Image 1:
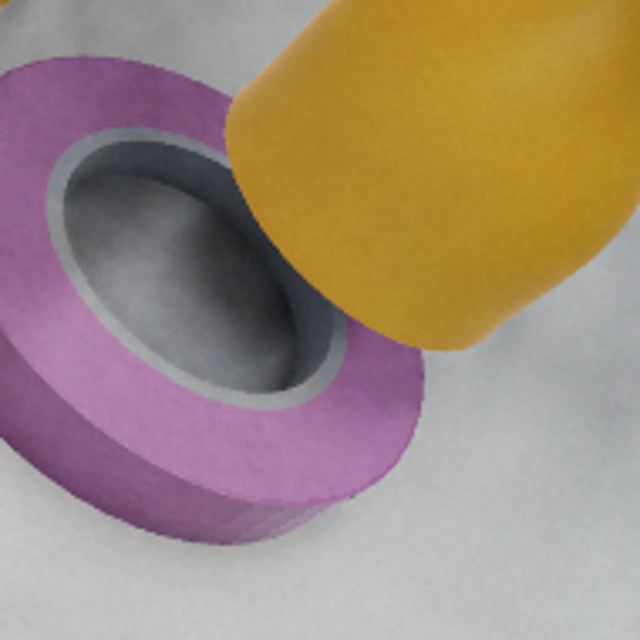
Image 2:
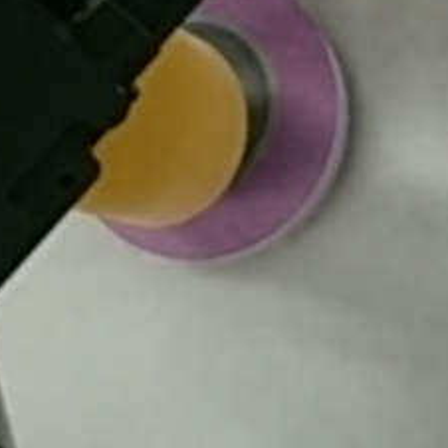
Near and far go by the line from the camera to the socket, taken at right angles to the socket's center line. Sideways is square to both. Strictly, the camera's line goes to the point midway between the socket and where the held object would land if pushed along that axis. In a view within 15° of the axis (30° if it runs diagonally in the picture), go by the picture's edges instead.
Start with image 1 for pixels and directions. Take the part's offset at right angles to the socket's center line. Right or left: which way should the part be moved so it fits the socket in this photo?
left
